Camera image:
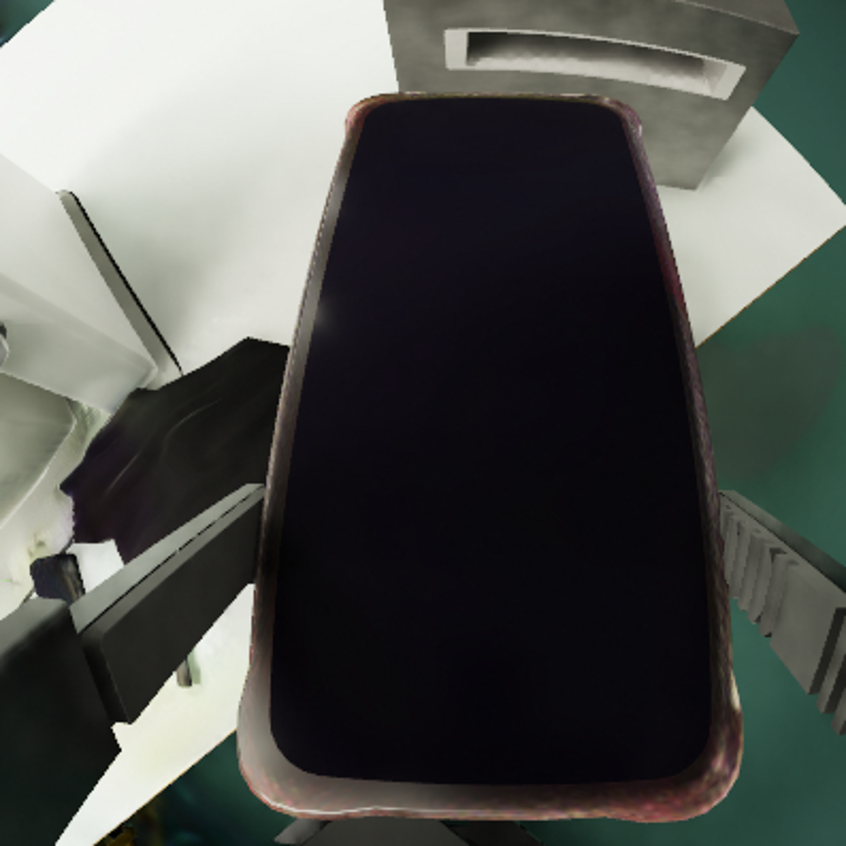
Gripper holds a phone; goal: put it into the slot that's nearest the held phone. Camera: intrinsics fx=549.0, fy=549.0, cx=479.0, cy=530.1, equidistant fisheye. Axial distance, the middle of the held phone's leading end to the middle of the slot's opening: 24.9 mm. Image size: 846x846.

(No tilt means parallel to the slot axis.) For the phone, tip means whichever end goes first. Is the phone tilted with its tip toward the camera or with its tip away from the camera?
It's tilted 16° with its tip away from the camera.
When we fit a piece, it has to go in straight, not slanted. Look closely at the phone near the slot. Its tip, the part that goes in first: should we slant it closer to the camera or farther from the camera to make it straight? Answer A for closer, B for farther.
A
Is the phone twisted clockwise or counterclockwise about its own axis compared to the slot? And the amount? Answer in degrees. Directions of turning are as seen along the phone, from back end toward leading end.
1° counterclockwise
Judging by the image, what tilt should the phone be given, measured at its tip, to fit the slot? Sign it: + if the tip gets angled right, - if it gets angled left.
2°
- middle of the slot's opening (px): (597, 57)
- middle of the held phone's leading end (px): (493, 107)
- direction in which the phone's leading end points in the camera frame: [0.01, -0.96, 0.27]
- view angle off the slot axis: 42°
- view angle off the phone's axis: 30°
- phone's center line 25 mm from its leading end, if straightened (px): (492, 168)
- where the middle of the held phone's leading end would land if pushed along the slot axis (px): (493, 56)
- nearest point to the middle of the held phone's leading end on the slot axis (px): (604, 108)
